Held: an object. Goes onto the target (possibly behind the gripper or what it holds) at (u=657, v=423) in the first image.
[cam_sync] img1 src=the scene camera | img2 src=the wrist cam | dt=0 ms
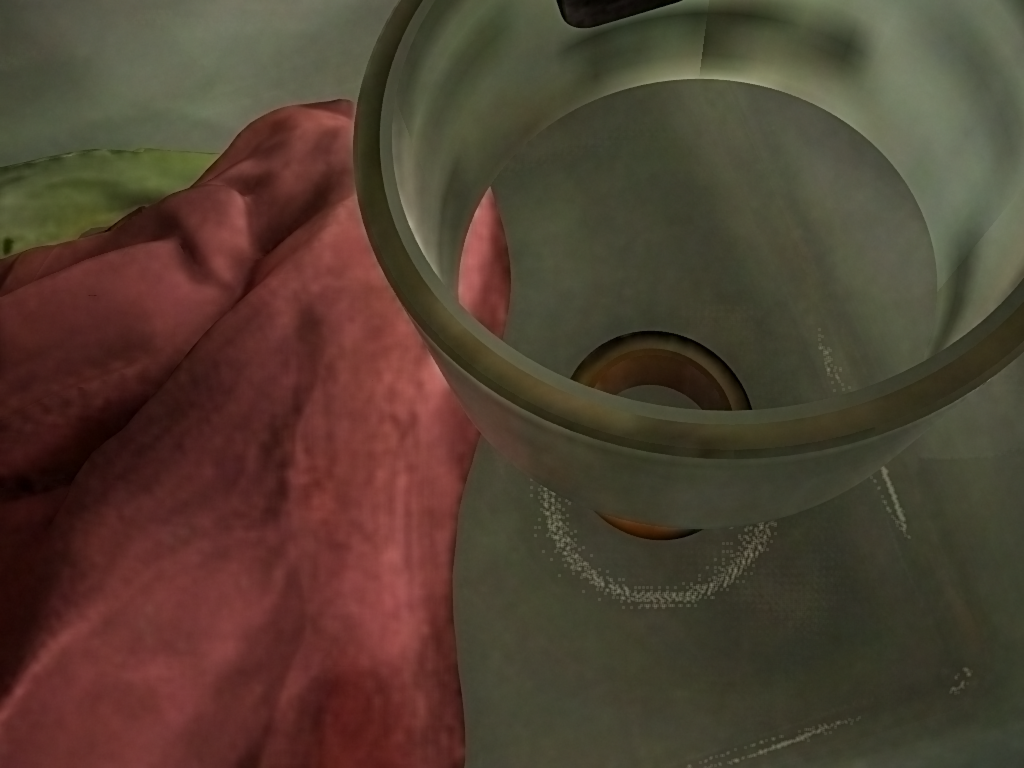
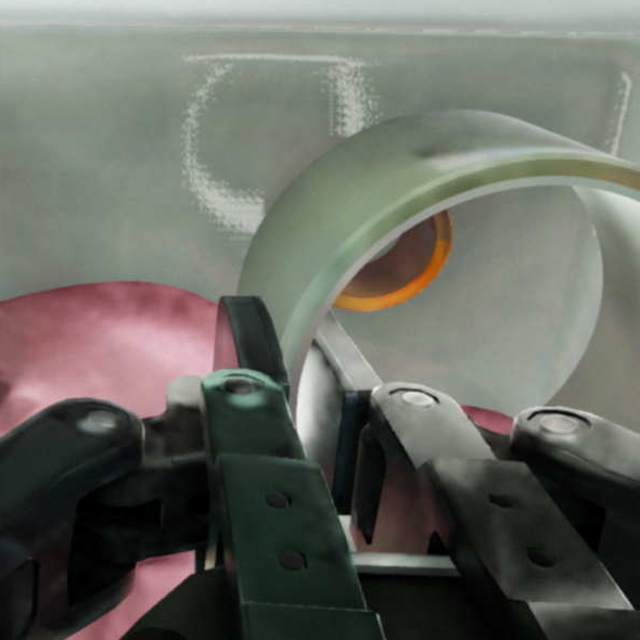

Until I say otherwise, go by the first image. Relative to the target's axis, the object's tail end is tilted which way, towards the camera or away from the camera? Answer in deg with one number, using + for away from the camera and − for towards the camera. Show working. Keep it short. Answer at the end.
Leading end at (689, 271)
30 mm back along its center line: (706, 172)
If it were straight, that would be at (704, 173)
The difference has a component of 1.5 px away from the camera
At about 6.69 px/mm, that's 1.5 / 6.69 = 0.2 mm
Its tail end leans asin(0.2 / 30) = 0° that way
Answer: 0

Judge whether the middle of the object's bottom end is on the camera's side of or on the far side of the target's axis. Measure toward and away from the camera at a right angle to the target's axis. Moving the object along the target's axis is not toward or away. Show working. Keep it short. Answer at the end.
The first image: leading end at (689, 271), target at (657, 423)
The second image: leading end at (427, 306), target at (371, 240)
Let g be the gap along the axis, d the offset away from the first image's camera, and s the offset to the right in the first image
s ≈ 2.3 mm
In the first image it looks 25.4 mm out along the axis: 0.27 g + 0.96 d - 0.02 s = 25.4
In the second image it looks 18.8 mm out along the axis: 0.41 g - 0.86 d - 0.3 s = 18.8
Solving: g = 64.9 mm, d = 8.3 mm
Answer: Far side

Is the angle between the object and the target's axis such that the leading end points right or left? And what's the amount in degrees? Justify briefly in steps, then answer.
Leading end at (689, 271)
30 mm back along its center line: (706, 172)
If it were straight, that would be at (704, 173)
The difference has a component of 2.1 px right
At about 7.74 px/mm, that's 2.1 / 7.74 = 0.3 mm
Its tail end leans asin(0.3 / 30) = 1° that way, so its leading end points left
Answer: Left, 1 degree

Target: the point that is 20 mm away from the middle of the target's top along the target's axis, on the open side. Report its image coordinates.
(660, 398)

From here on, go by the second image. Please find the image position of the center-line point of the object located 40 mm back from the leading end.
(502, 389)

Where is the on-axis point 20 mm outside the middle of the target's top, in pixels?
(391, 263)

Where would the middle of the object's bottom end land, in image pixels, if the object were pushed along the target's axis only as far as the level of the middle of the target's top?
(351, 221)

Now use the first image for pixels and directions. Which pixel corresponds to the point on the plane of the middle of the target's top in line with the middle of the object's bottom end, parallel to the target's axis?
(672, 391)

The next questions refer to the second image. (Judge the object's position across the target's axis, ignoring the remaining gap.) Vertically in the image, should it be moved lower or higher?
Lower

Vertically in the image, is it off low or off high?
High
